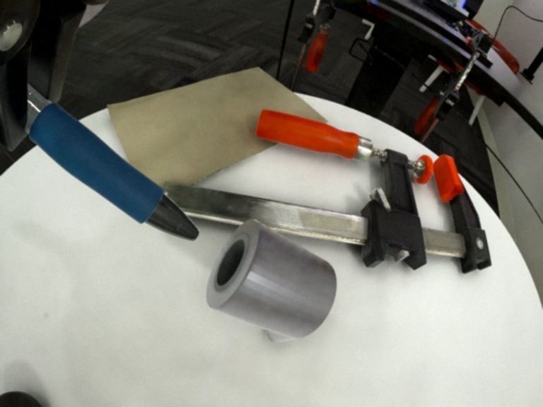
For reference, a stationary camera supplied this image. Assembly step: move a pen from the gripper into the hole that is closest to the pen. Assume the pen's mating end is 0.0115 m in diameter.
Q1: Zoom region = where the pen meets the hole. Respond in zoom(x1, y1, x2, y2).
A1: zoom(100, 110, 330, 340)
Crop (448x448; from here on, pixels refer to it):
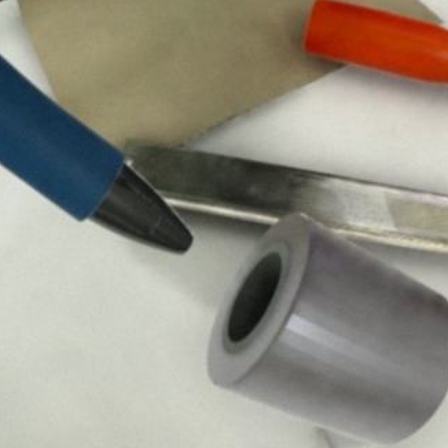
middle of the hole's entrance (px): (253, 296)
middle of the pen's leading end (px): (186, 245)
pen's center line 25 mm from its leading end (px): (47, 147)
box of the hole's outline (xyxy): [227, 251, 281, 342]
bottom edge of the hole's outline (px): (230, 341)
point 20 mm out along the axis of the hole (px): (150, 240)
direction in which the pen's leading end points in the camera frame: [0.65, 0.56, 0.51]
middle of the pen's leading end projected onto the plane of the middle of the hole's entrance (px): (272, 292)
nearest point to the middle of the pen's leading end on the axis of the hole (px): (173, 253)

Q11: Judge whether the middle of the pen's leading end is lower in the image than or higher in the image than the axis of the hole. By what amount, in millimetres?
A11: higher, 2.2 mm

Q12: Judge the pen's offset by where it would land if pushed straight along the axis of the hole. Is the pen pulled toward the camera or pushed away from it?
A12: pulled

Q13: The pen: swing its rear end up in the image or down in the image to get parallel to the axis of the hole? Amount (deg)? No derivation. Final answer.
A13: down, 4 degrees

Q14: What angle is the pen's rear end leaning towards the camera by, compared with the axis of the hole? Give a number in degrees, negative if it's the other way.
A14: 12
